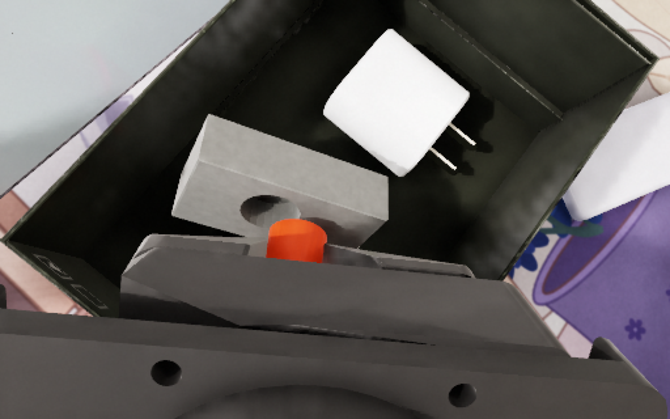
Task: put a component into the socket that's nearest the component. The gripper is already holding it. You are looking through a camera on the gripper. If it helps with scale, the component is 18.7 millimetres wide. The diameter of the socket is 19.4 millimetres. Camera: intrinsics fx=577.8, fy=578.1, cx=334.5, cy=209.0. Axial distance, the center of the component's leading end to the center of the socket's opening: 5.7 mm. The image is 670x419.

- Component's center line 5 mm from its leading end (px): [295, 248]
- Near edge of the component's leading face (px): [300, 219]
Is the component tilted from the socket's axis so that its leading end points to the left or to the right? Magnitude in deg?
Right, 3.2 degrees
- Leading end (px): [298, 235]
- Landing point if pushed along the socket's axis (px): [299, 220]
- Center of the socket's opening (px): [270, 212]
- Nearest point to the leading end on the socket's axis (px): [268, 227]
